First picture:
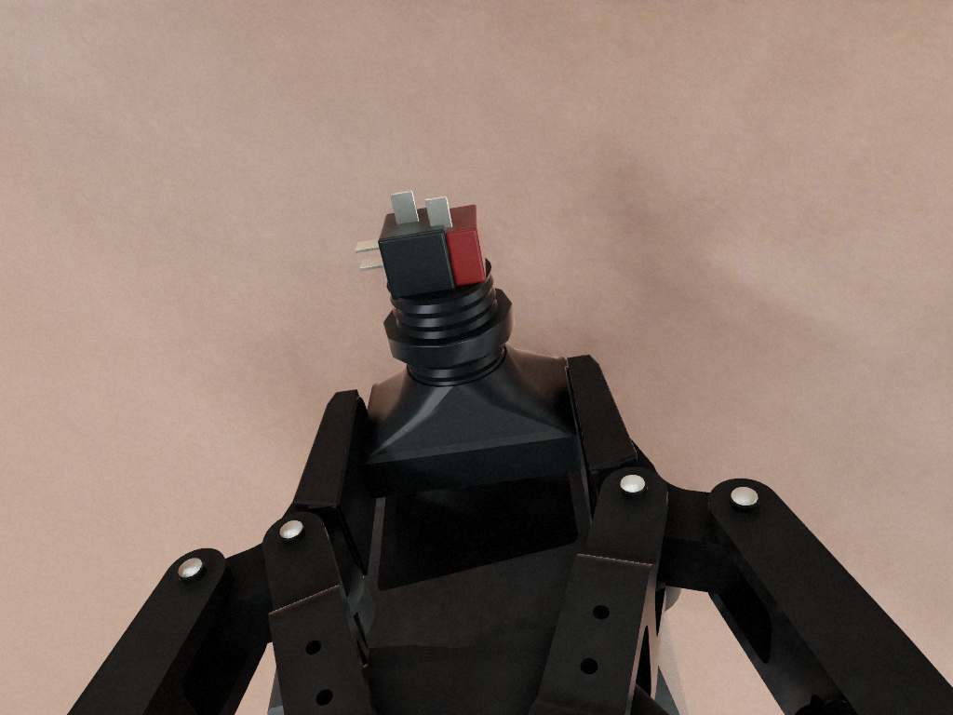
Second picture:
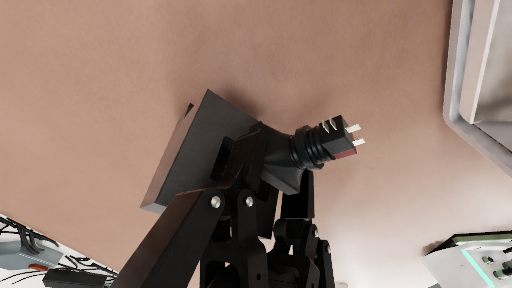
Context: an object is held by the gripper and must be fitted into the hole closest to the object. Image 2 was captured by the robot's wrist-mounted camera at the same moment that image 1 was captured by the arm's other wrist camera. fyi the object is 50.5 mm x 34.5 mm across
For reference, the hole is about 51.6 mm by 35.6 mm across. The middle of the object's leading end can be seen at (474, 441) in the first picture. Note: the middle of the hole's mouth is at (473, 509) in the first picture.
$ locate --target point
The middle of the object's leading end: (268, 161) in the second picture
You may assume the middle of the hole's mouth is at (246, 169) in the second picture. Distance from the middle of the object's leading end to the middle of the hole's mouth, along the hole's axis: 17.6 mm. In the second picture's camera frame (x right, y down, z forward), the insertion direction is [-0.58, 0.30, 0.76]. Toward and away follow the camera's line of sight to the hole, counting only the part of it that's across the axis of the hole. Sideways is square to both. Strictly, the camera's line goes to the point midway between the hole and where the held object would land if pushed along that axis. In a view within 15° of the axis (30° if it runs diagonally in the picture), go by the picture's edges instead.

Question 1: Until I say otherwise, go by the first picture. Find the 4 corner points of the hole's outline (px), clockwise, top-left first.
(386, 483), (561, 433), (579, 541), (376, 592)

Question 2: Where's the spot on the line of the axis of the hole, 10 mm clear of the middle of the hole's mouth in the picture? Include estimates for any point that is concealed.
(459, 485)

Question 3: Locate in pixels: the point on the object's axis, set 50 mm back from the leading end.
(434, 256)

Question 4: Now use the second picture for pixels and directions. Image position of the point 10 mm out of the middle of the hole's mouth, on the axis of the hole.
(253, 166)

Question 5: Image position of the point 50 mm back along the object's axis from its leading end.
(335, 139)

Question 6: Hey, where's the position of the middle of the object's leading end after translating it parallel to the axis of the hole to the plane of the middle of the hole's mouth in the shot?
(255, 166)

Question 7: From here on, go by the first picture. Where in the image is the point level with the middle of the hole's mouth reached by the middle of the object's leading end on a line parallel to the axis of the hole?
(498, 486)

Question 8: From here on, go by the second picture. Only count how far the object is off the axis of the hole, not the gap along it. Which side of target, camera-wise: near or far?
Far.

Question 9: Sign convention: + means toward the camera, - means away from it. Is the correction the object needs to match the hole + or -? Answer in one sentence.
The correction is +.

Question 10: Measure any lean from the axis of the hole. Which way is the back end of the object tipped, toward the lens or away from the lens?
Away from the lens

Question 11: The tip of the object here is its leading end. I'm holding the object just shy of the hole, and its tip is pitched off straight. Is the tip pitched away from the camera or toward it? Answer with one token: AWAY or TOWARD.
TOWARD

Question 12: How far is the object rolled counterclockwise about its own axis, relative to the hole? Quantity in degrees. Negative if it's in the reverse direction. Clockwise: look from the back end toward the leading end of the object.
1

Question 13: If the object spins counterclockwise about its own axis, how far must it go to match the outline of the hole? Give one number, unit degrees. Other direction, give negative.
-1

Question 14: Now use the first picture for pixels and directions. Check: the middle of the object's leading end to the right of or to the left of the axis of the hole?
right

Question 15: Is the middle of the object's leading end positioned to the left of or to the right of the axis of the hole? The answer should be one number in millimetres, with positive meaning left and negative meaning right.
-8.6
